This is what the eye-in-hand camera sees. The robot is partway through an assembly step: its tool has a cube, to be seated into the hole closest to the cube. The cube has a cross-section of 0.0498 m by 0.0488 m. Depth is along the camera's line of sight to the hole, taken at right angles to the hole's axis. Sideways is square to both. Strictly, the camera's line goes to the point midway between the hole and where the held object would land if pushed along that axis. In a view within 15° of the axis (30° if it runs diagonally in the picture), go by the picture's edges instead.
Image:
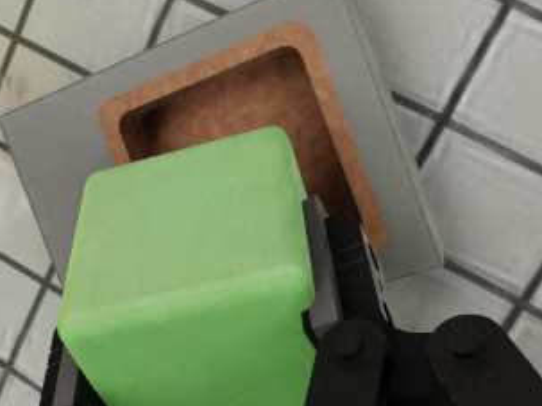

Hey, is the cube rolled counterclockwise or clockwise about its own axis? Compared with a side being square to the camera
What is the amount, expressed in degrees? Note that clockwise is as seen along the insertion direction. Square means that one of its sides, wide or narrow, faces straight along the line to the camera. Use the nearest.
Counterclockwise, 17°
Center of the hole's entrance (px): [235, 174]
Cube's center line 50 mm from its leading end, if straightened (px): [137, 261]

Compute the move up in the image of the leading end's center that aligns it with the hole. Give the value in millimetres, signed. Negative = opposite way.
7.8
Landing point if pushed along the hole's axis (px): [230, 208]

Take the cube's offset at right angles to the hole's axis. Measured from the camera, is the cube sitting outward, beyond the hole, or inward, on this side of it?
Outward

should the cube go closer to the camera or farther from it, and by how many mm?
closer to the camera, 5.9 mm

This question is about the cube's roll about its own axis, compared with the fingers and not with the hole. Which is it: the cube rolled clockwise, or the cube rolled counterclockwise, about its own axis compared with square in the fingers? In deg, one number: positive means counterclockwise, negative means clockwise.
-9
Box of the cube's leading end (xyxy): [86, 119, 325, 300]

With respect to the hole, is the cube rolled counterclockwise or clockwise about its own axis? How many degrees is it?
Clockwise, 8°

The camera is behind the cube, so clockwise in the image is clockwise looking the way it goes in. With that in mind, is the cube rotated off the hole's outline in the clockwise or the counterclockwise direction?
It's rotated off in the clockwise direction.
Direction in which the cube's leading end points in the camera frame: [0.01, -0.63, 0.77]
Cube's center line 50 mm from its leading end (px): [212, 380]
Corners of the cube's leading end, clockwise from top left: [86, 171], [281, 119], [325, 262], [154, 300]

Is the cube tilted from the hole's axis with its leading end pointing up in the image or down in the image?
Up

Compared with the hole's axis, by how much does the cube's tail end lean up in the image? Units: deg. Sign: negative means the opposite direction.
-35
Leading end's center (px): [211, 219]
